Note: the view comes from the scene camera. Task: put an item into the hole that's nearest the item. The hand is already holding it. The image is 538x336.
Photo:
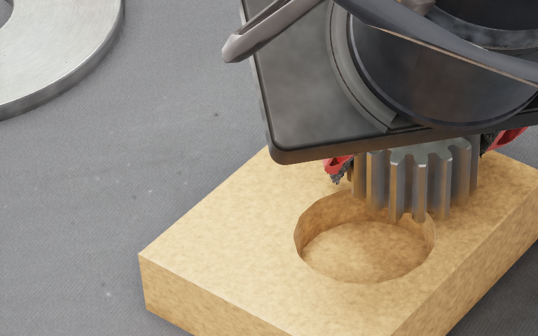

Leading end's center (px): (412, 178)
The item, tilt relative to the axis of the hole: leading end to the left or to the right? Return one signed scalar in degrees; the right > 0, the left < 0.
-2
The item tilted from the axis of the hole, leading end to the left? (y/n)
Yes
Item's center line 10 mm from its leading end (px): (412, 156)
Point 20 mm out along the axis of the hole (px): (363, 187)
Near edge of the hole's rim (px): (364, 284)
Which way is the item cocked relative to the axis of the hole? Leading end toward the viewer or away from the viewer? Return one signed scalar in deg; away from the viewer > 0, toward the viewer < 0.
2
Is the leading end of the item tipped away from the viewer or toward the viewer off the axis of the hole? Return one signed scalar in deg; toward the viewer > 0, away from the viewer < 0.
-2
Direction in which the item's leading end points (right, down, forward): [0.03, 0.74, 0.68]
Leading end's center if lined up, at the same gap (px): (364, 216)
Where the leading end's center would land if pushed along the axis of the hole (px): (412, 197)
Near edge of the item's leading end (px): (413, 224)
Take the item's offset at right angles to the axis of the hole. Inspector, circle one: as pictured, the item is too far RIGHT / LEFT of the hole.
Right
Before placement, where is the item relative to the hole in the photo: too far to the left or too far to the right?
It's too far to the right.
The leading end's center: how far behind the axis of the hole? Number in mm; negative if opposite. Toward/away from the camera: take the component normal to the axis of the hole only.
17.6
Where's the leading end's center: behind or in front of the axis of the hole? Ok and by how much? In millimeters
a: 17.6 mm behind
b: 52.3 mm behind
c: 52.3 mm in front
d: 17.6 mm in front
a
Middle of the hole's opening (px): (364, 234)
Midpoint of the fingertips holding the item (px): (408, 156)
